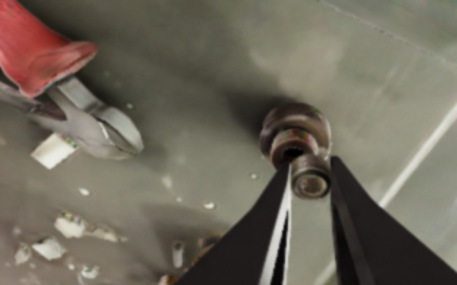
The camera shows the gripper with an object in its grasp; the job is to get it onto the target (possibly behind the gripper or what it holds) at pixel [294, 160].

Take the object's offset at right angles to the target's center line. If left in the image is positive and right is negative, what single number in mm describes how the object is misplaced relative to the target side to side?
-6.5 mm
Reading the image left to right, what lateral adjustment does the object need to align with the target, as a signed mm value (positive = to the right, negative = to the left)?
-6.5 mm
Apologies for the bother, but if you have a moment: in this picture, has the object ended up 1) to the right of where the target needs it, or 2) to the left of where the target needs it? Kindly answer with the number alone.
1
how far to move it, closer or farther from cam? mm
closer, 2.6 mm
